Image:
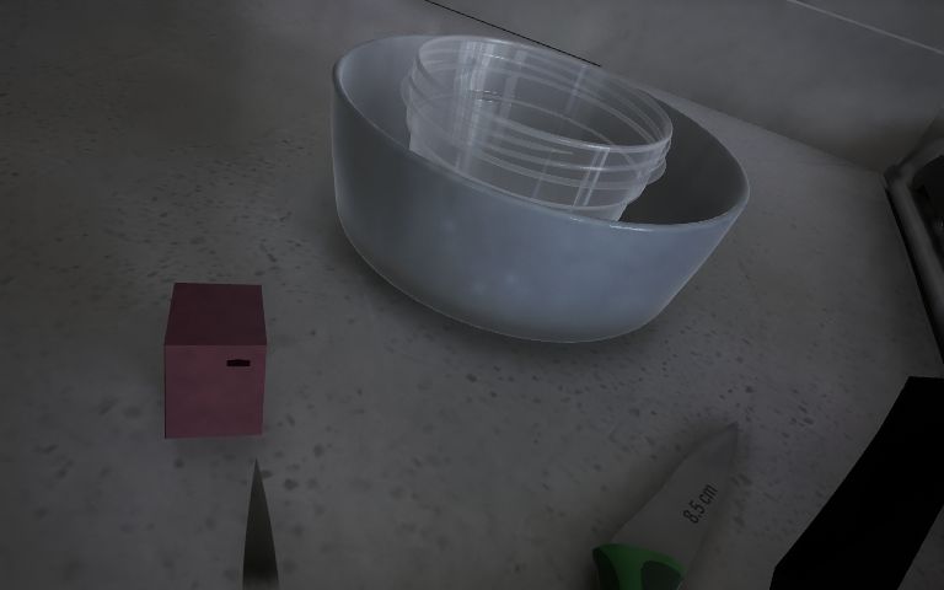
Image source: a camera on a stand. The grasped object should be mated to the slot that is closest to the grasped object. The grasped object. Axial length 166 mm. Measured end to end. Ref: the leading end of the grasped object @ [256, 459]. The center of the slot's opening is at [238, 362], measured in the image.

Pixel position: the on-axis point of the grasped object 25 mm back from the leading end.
[259, 557]
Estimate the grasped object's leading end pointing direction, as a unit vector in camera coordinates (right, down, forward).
[-0.28, -0.46, 0.84]
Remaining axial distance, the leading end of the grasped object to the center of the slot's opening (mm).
33.3 mm
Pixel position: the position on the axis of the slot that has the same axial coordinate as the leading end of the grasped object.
[240, 446]
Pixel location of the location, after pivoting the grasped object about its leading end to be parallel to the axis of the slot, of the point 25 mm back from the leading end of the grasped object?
[261, 550]
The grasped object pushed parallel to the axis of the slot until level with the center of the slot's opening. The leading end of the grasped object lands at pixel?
[251, 374]
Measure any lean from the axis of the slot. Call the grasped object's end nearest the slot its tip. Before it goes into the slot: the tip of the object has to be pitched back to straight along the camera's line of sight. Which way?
Away from the lens
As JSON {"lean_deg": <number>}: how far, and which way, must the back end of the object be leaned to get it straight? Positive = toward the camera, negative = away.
{"lean_deg": 3}
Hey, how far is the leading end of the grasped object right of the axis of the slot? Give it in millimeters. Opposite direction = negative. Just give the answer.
2.9
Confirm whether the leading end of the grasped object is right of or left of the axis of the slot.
Right
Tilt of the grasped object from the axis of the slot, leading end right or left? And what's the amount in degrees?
Right, 1°
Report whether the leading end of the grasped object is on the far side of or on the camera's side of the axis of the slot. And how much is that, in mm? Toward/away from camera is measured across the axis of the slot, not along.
Far side, 3.4 mm
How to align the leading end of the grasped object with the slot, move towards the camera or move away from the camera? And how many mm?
Towards, 3.4 mm
